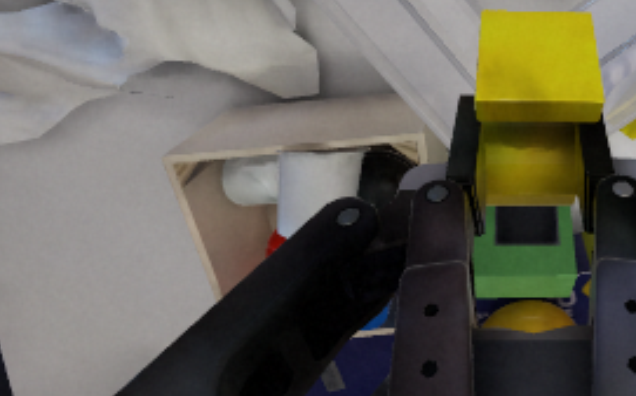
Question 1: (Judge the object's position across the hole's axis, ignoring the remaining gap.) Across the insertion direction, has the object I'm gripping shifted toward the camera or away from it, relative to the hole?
It has shifted toward the camera.
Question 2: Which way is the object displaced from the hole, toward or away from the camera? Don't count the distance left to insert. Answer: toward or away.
toward
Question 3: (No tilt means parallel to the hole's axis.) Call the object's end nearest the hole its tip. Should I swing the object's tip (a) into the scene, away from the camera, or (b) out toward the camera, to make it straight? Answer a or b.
b
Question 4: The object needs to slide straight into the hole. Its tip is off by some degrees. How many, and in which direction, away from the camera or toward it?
4 degrees, away from the camera.
